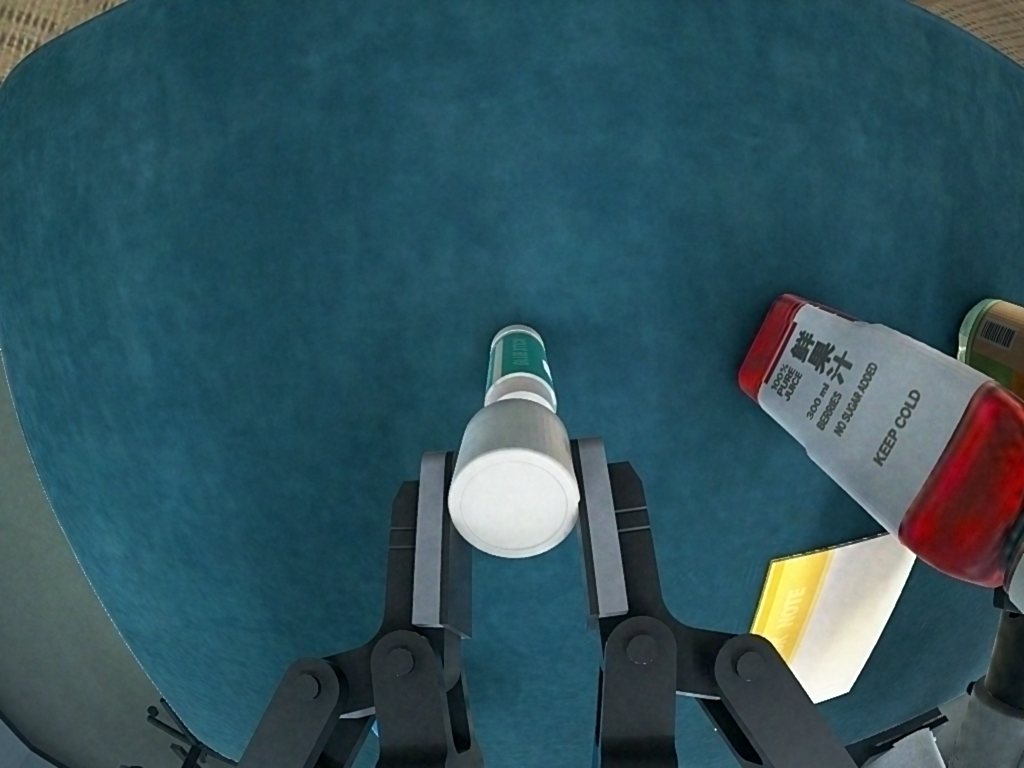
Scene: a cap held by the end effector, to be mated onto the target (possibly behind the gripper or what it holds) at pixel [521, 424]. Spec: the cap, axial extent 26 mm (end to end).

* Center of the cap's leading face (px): [515, 447]
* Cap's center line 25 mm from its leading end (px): [513, 505]
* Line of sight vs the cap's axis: 26°
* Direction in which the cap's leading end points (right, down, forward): [0.02, -0.32, 0.95]
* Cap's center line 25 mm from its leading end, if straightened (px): [516, 507]
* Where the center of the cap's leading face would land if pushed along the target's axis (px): [515, 392]
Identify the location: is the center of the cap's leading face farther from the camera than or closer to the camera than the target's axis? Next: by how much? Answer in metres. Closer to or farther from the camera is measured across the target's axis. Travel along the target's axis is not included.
Closer, 0.0107 m
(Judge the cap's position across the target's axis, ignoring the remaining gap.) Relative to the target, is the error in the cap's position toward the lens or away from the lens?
Toward the lens
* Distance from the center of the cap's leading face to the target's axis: 0.0108 m
